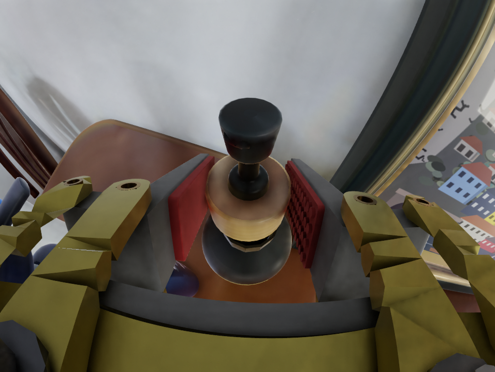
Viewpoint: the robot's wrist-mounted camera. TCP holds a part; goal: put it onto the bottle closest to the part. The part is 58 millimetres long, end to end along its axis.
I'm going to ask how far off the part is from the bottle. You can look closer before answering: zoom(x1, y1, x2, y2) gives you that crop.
zoom(150, 50, 380, 280)
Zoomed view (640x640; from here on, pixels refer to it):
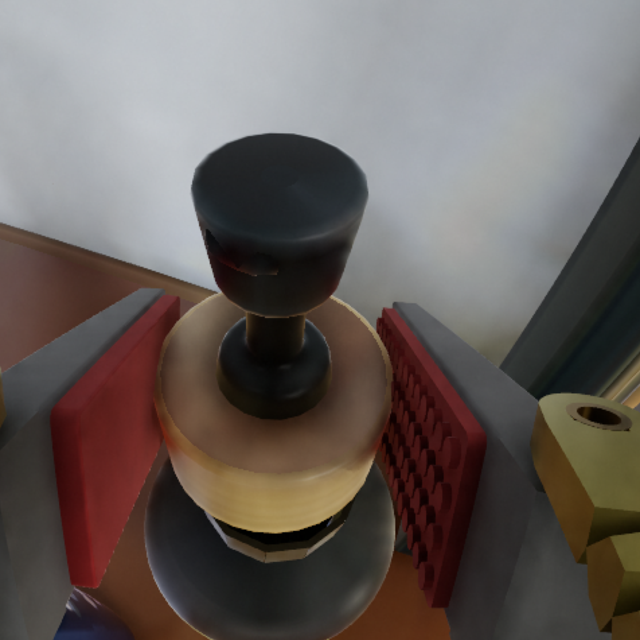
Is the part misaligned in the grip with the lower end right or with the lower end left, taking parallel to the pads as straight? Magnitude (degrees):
0 degrees
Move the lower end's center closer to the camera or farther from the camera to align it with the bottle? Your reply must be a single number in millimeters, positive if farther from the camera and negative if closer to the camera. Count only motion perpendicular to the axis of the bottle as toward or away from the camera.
-4
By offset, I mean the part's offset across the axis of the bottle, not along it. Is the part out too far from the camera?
Yes
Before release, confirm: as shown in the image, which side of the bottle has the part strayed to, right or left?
Left
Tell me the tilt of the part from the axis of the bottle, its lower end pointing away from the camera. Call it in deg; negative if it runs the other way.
-10
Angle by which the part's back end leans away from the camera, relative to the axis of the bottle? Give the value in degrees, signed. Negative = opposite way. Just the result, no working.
10
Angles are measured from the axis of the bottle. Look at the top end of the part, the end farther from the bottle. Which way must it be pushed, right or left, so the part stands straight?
Right
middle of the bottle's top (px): (278, 469)
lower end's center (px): (271, 438)
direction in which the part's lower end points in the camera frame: [-0.02, 0.55, 0.83]
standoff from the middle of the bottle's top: 6 mm
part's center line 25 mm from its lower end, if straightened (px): (276, 384)
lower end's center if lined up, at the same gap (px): (279, 460)
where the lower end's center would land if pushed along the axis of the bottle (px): (270, 448)
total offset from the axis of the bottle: 4 mm
